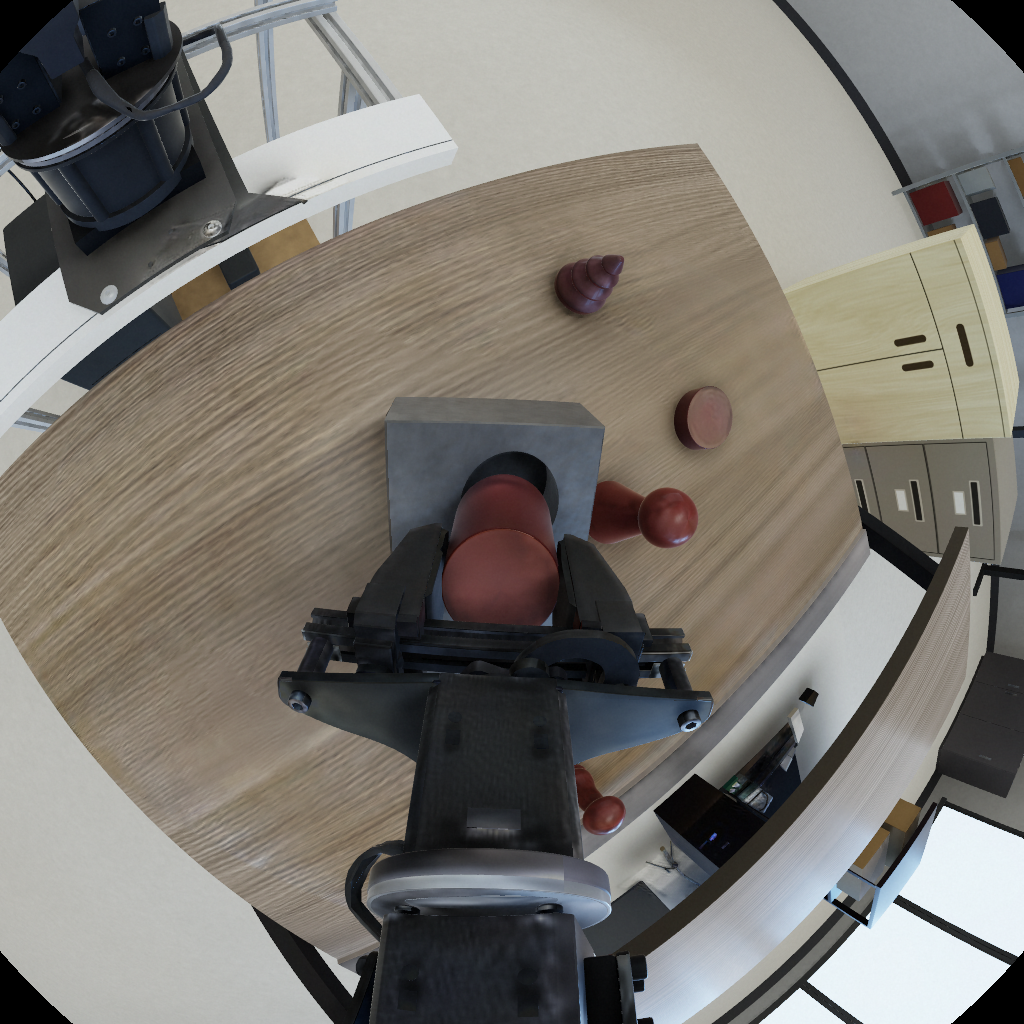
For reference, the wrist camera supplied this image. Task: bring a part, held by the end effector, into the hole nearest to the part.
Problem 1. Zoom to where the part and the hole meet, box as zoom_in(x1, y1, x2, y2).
zoom_in(400, 420, 640, 660)
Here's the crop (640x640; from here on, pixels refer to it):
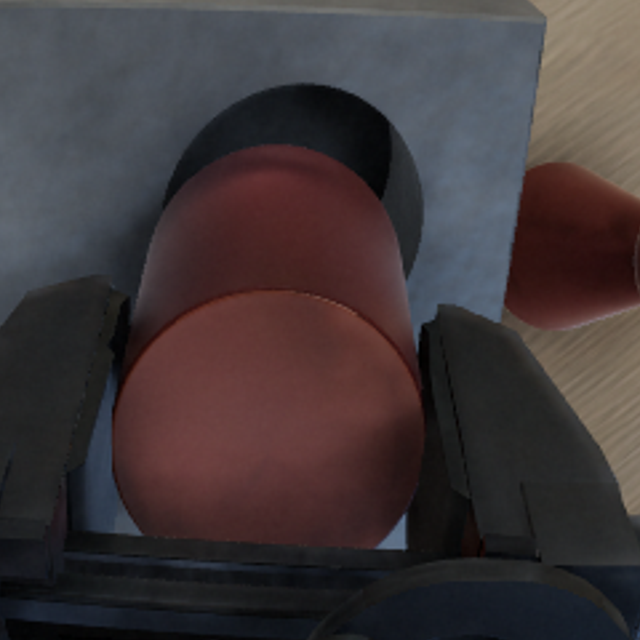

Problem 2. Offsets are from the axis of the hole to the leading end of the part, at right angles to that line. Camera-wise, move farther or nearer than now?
Nearer

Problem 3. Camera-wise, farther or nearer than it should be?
Farther

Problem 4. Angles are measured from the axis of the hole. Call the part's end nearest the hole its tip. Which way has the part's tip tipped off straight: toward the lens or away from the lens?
Away from the lens, by 2°.

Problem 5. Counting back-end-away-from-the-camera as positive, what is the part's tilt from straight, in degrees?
-2 degrees

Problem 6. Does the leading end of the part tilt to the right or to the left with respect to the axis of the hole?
Right

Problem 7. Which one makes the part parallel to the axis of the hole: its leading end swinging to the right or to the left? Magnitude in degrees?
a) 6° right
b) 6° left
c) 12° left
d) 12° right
b
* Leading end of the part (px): (273, 282)
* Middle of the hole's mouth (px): (293, 229)
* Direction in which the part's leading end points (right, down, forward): [-0.02, -0.44, 0.90]
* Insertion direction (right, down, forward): [-0.12, -0.45, 0.88]
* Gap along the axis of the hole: 2.0 mm
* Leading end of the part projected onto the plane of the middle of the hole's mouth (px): (271, 275)
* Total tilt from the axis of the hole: 6°
